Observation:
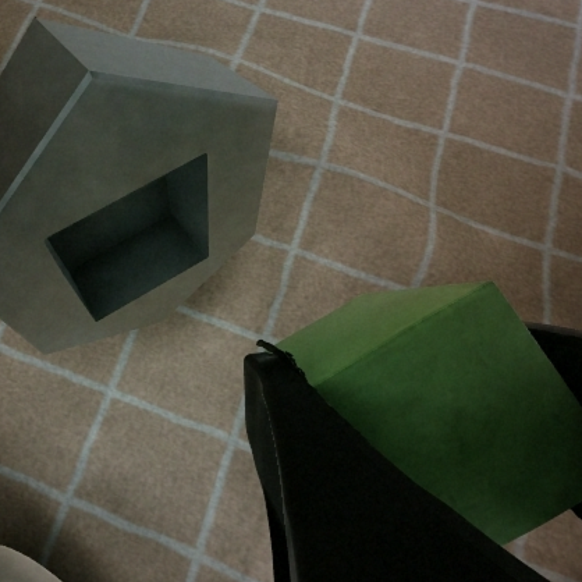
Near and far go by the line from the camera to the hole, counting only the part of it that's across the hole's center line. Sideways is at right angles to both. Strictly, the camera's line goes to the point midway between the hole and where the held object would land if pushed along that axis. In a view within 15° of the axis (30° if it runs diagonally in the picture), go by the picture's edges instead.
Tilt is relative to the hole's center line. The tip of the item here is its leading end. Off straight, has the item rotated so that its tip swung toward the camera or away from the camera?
Toward the camera

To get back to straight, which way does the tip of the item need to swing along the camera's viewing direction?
Away from the camera

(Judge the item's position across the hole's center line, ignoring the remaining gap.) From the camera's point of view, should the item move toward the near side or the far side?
Toward the near side.

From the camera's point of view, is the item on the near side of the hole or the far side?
The far side.

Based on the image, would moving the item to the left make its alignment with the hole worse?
No

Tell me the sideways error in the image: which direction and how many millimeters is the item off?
Right, 20.2 mm
